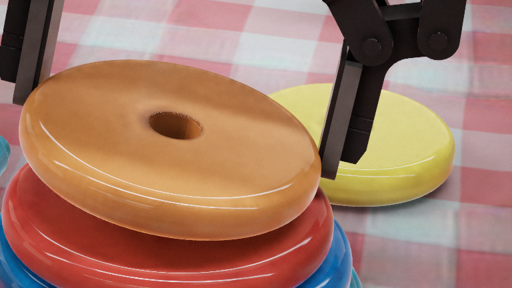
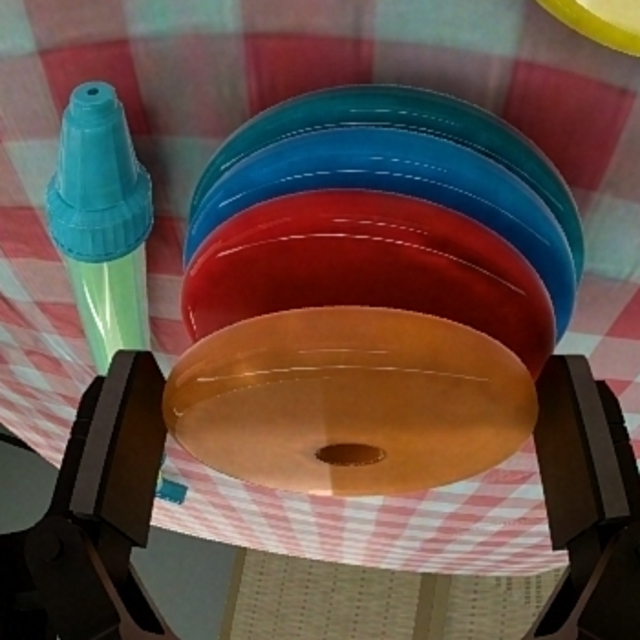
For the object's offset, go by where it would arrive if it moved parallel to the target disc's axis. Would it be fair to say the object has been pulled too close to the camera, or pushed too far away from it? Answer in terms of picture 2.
pushed
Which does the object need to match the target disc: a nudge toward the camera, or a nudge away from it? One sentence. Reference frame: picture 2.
It needs a nudge toward the camera.
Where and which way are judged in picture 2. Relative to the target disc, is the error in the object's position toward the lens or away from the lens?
Away from the lens
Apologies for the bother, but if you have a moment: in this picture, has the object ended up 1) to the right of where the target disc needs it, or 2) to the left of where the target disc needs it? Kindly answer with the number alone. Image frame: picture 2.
2
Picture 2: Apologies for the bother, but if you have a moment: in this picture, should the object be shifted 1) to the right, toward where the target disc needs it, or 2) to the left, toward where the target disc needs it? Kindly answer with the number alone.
1
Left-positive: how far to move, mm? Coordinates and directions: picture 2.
-1.1 mm
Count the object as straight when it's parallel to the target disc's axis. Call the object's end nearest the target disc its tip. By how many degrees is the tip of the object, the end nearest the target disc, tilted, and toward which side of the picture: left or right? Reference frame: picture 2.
8° to the left
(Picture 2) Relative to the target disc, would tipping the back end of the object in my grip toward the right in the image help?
No
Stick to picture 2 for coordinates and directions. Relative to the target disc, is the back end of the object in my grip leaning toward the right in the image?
Yes
